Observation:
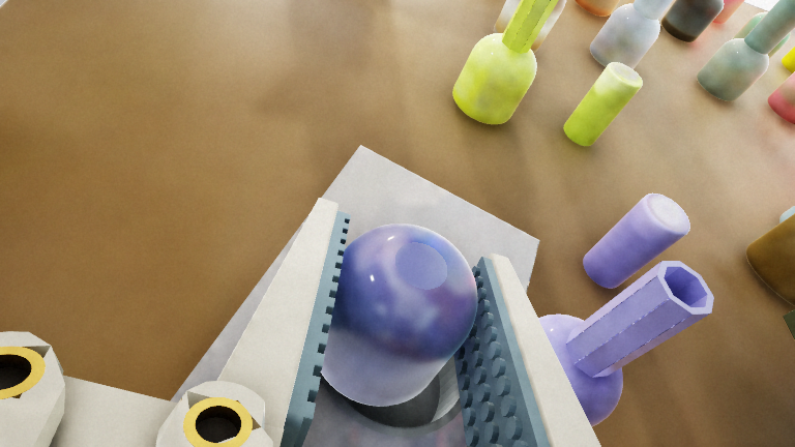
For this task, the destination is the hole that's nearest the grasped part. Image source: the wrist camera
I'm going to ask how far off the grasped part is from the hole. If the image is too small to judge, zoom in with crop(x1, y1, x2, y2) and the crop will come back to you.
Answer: crop(150, 107, 490, 447)
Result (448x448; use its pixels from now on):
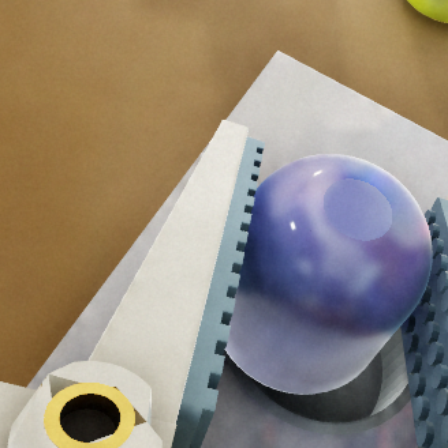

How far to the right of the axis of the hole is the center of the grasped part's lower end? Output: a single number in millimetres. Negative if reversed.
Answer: -6.3

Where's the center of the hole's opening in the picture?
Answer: [326, 319]

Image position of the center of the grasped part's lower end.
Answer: [295, 311]

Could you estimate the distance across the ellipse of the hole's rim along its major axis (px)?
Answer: 203 px

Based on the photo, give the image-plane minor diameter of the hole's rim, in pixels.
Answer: 176 px

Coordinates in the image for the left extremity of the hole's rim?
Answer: [227, 305]

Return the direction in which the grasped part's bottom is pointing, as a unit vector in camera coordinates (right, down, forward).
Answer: [-0.30, 0.61, 0.74]

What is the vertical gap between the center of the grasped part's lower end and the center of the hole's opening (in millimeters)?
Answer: 2.1 mm

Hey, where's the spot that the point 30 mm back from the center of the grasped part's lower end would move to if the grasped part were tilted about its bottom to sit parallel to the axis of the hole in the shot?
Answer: [355, 220]

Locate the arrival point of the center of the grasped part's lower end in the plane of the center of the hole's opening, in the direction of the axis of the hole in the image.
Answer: [292, 316]
